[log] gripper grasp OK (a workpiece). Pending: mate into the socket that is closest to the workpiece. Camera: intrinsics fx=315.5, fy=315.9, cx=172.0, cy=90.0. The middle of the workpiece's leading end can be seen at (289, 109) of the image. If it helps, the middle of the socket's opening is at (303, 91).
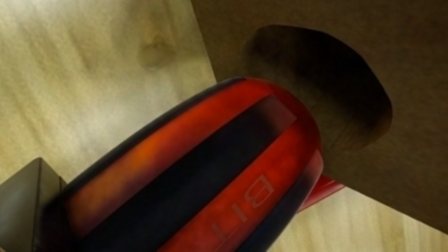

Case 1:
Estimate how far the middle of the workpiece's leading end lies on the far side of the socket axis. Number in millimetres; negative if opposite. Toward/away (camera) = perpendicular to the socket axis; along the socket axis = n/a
0.2
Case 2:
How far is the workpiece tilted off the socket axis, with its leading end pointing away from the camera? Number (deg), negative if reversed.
-12
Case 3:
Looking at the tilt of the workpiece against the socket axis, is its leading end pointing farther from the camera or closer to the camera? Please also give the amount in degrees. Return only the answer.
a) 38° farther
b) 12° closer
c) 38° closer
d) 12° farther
b
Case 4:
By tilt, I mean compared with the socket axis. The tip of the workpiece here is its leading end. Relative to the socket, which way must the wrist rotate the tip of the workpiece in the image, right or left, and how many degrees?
Left, 7 degrees
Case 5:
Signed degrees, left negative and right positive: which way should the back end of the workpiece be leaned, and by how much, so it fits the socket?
+7°
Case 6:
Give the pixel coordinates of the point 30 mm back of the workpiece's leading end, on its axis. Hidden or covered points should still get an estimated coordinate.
(171, 212)
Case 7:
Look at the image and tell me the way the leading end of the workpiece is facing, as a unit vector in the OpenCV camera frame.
[0.77, -0.61, 0.16]
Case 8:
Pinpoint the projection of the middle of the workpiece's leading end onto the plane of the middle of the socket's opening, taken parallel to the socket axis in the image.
(303, 92)
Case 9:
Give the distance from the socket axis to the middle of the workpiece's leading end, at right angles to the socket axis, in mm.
0.3 mm
